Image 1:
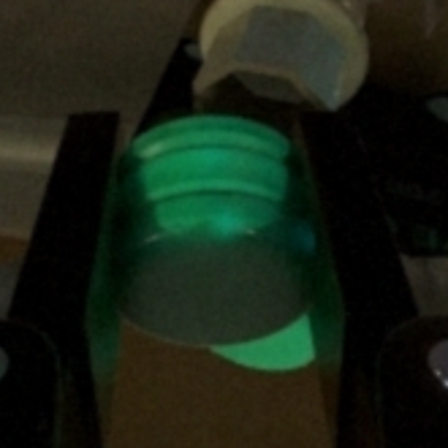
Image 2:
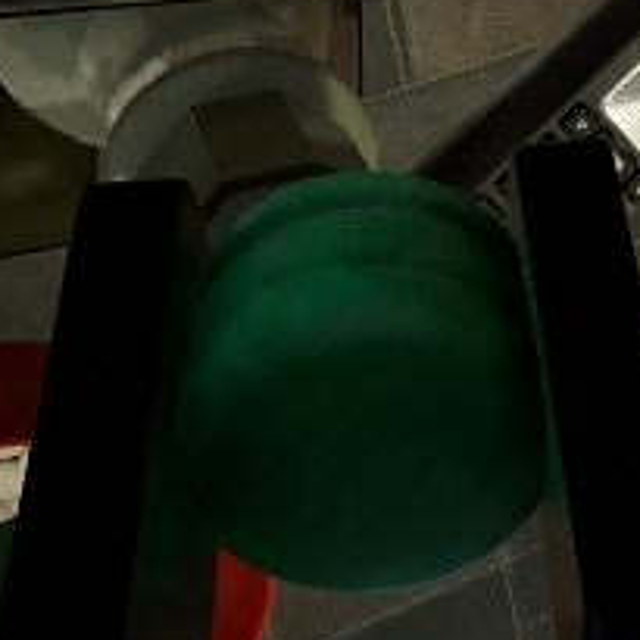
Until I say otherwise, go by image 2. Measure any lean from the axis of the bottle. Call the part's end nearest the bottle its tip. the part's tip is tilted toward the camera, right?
no

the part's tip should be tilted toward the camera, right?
yes

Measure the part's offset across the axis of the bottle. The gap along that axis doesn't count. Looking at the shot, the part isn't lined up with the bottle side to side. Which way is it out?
Right

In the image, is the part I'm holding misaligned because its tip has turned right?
Yes

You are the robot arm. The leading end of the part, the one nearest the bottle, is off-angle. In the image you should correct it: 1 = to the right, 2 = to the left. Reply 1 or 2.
2

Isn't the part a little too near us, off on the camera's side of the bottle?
Yes
